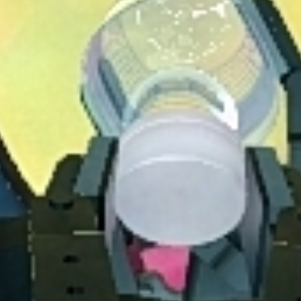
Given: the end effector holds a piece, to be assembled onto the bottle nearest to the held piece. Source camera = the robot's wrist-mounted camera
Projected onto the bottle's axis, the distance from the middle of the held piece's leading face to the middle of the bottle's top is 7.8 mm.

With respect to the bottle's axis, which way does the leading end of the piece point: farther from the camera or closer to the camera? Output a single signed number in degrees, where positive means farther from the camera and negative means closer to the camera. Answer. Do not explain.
-25.5
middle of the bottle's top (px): (179, 138)
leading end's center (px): (181, 155)
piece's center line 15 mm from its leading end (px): (179, 200)
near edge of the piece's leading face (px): (180, 107)
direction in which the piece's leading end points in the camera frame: [-0.01, -0.66, 0.75]
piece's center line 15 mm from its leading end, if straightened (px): (181, 176)
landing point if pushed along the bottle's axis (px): (181, 146)
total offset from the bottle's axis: 2.0 mm
